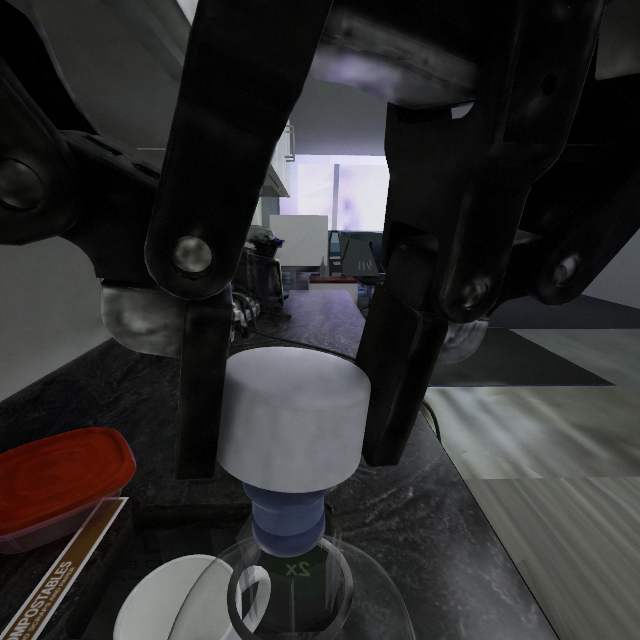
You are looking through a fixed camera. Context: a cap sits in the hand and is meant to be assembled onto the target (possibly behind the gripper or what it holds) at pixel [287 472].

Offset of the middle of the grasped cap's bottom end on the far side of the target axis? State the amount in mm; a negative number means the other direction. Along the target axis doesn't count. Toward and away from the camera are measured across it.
-2.3

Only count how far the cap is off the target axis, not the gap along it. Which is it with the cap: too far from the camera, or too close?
Too close to the camera, 2.3 mm.

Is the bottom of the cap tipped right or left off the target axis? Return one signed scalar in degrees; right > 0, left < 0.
-7

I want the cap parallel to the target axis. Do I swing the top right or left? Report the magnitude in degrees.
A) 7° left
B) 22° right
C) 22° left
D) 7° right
A

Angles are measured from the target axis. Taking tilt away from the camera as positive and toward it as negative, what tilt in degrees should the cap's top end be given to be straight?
-2°

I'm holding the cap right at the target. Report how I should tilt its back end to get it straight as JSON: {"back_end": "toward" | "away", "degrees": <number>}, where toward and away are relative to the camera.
{"back_end": "toward", "degrees": 2}
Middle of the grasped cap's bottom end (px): (288, 443)
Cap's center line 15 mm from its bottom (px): (296, 380)
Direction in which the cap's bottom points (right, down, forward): [-0.13, 0.97, 0.20]
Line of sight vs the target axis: 52°
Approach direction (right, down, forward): [-0.01, 0.97, 0.26]
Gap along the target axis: 9.0 mm
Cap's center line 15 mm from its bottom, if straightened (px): (287, 380)
